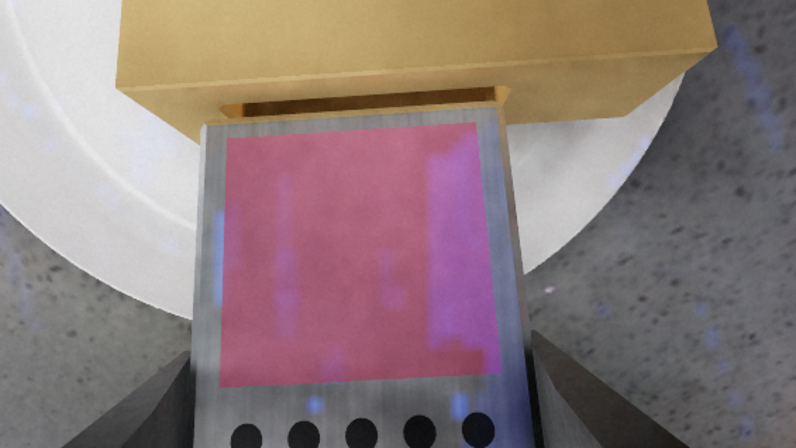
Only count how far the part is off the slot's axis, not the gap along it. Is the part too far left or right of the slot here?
left

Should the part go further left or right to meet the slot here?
right

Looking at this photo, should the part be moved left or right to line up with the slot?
It should be moved right.

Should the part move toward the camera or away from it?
away

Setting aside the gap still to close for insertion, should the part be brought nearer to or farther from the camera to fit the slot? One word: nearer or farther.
farther

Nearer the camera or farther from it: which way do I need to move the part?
Farther from it.
